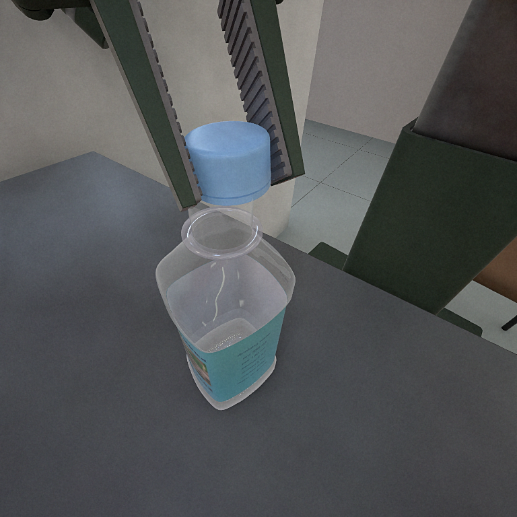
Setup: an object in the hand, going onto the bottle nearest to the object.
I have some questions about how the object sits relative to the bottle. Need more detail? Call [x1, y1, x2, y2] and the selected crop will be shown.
[120, 80, 340, 300]
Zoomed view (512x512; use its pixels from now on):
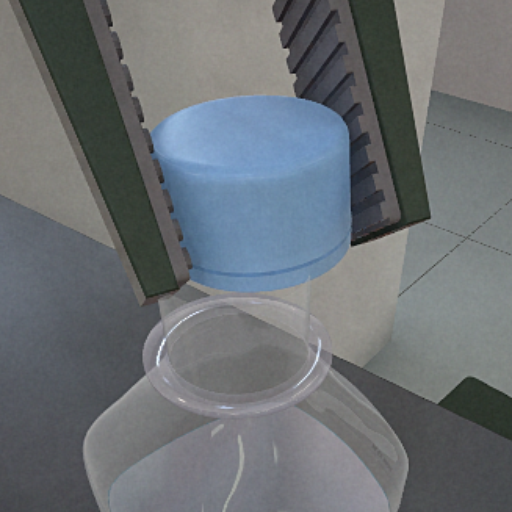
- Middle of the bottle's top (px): [239, 345]
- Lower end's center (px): [260, 241]
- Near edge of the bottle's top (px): [240, 413]
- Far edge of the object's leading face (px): [257, 198]
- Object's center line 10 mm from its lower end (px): [253, 185]
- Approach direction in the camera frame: [-0.05, 0.69, 0.72]
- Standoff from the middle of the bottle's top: 15 mm
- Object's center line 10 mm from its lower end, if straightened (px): [258, 185]
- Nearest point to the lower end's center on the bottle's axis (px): [234, 274]
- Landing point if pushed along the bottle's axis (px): [262, 310]

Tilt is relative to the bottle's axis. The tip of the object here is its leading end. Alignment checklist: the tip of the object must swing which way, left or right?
left

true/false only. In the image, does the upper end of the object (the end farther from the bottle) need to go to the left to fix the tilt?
false

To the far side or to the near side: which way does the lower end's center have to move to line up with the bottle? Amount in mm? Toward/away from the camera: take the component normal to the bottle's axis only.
10 mm to the near side

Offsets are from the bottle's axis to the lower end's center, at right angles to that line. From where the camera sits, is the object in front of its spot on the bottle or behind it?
behind
